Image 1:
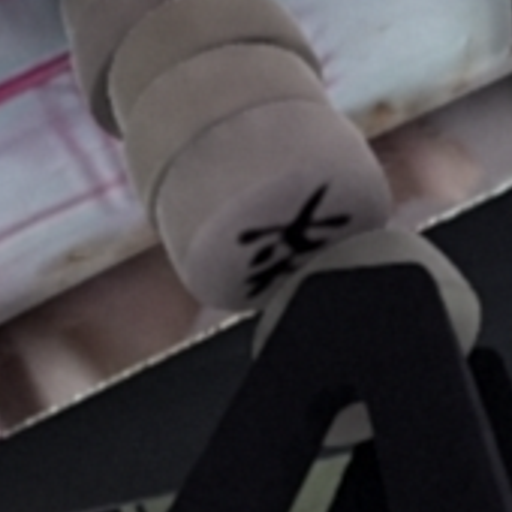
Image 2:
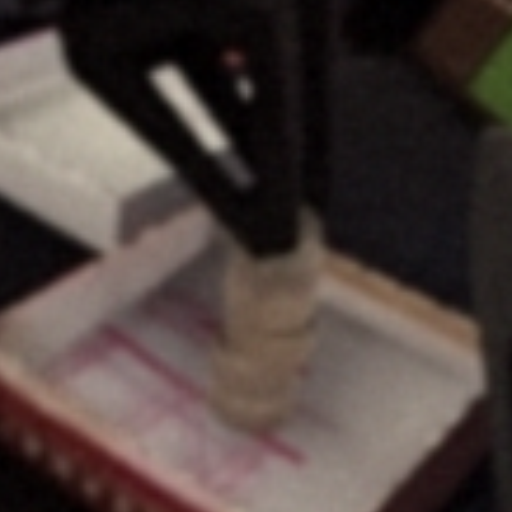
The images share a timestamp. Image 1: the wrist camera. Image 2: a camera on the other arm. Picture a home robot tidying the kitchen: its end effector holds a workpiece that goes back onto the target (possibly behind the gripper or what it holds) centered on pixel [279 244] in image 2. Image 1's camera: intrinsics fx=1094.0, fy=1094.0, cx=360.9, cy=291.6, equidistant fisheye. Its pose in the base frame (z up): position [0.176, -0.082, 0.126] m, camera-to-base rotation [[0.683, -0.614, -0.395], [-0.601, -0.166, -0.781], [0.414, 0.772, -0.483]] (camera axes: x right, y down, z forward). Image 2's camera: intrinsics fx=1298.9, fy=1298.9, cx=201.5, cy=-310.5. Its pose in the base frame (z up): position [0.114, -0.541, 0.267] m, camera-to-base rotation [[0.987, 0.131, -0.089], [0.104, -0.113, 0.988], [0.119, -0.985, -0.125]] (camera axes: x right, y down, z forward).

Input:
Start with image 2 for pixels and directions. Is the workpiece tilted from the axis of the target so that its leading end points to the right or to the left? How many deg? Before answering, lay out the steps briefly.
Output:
Leading end at (267, 246)
10 mm back along its center line: (278, 215)
If it were straight, that would be at (272, 213)
The difference has a component of 6.6 px to the right
At about 3.48 px/mm, that's 6.6 / 3.48 = 1.9 mm
Its tail end leans asin(1.9 / 10) = 11° that way, so its leading end points to the left
Answer: Left, 11°
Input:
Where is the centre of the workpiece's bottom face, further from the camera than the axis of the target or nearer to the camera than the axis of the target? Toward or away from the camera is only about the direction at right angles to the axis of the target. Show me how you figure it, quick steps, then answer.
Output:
Image 2: leading end at (267, 246), target at (279, 244)
Image 1: leading end at (344, 311), target at (291, 244)
Let g be the gap along the axis, d the offset away from image 2's camera, and s the offset to the right in image 2
s ≈ -3.3 mm
In image 2 it looks -1.0 mm out along the axis: 0.87 g + 0.49 d = -1.0
In image 1 it looks 10.1 mm out along the axis: 0.84 g - 0.48 d - 0.25 s = 10.1
Solving: g = 4.9 mm, d = -10.7 mm
Answer: Nearer
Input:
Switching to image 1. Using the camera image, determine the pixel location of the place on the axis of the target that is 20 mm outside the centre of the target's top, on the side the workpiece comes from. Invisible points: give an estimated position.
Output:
(363, 386)
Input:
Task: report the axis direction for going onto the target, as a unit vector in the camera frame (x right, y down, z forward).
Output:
[-0.41, -0.77, 0.48]
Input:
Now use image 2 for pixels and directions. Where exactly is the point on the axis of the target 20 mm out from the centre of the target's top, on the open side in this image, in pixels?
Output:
(288, 181)
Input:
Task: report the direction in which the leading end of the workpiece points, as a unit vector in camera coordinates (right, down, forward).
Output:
[-0.30, 0.94, 0.15]
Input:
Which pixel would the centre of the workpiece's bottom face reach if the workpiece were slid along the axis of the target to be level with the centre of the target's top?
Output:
(265, 261)
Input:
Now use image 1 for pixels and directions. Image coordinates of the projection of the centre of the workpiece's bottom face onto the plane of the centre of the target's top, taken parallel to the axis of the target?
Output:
(328, 280)
